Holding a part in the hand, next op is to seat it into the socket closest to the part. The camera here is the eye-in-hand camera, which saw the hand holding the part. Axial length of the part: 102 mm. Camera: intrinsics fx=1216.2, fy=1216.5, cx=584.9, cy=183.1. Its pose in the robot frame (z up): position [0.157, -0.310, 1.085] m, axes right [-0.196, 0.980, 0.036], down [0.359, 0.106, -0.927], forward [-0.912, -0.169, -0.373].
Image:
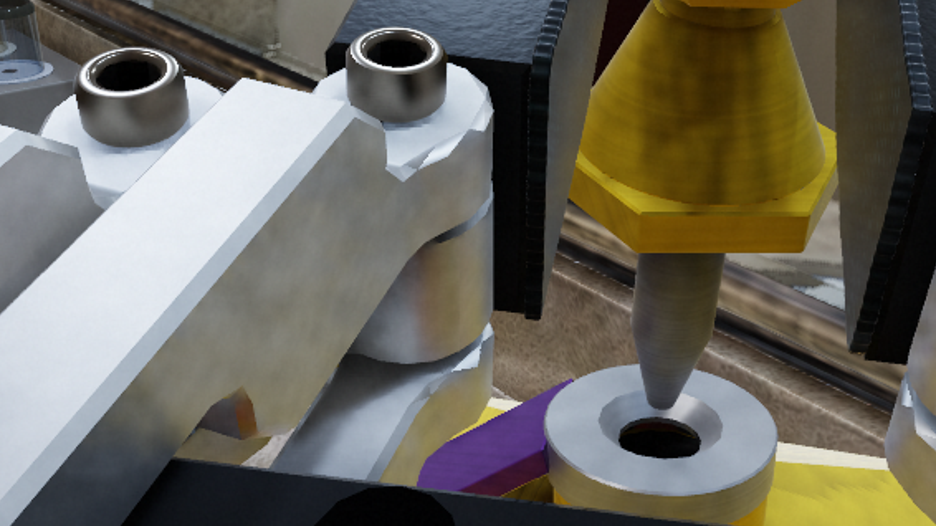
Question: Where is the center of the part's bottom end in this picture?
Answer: (660, 400)
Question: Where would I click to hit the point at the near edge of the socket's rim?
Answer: (658, 455)
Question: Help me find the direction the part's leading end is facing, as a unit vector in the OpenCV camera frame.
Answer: [-0.07, 0.85, 0.52]
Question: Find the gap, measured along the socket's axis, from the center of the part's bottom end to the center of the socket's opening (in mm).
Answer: 4
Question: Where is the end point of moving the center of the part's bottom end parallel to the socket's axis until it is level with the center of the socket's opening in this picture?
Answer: (658, 429)
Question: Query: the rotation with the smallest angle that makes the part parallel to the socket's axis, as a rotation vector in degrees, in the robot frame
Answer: [4, -9, 0]
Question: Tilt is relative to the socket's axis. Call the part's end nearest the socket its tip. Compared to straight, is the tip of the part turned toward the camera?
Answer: No
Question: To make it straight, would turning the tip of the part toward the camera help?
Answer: Yes
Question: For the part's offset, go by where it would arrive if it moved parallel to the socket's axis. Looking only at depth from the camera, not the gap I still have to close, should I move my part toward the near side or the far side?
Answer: Toward the far side.
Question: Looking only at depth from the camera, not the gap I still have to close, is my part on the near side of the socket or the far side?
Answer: It's on the near side.
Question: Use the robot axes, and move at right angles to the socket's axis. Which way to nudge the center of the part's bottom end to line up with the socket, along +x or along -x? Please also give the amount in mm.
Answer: 2 mm -x
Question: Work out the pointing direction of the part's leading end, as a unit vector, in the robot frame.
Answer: [-0.16, -0.07, -0.98]
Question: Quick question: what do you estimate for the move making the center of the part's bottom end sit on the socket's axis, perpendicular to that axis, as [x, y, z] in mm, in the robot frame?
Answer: [-1.6, 0.0, 0.0]
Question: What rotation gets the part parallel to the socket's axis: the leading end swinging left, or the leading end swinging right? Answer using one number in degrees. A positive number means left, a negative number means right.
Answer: -3
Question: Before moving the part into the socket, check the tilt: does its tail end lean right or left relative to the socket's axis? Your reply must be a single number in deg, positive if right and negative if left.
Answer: 3
